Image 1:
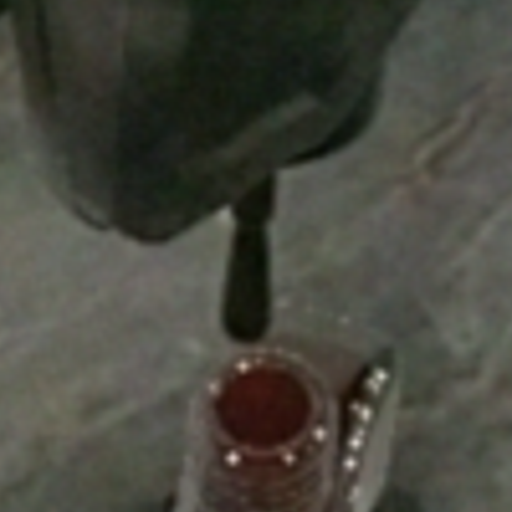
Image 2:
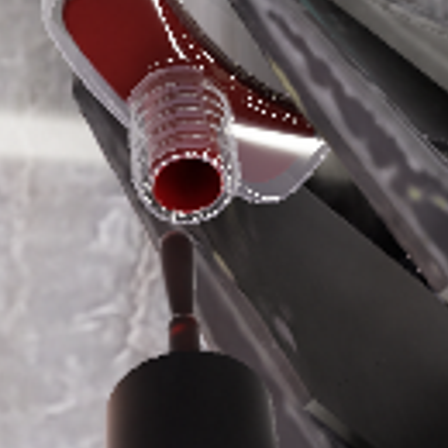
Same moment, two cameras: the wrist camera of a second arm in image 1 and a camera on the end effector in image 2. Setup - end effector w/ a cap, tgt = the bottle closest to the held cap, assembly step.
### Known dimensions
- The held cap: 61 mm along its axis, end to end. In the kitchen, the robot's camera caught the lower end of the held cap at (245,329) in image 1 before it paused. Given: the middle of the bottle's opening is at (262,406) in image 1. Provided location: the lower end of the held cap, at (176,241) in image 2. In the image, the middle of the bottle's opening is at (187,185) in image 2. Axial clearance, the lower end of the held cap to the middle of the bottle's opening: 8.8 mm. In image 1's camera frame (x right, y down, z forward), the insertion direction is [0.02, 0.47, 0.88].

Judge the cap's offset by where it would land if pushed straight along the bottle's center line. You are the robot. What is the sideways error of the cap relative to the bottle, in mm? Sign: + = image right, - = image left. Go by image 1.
-1.0 mm
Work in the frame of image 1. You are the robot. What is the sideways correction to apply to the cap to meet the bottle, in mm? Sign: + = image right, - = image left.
+1.0 mm
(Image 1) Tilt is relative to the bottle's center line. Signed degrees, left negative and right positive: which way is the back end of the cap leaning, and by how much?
+4°
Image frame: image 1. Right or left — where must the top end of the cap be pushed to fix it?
It must be pushed to the left.
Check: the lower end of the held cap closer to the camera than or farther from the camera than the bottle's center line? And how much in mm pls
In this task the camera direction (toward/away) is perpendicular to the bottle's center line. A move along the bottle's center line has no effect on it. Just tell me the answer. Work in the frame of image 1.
1.2 mm farther
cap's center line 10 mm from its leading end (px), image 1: (249,239)
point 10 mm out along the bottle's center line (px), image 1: (259,334)
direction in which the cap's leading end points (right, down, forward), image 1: [-0.04, 0.52, 0.85]
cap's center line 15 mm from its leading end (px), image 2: (182,339)
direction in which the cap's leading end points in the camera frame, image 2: [-0.06, -0.43, 0.90]
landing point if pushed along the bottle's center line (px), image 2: (173,186)
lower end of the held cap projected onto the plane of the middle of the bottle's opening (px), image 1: (248,393)
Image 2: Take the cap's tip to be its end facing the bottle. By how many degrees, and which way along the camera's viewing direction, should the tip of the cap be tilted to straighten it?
5° toward the camera
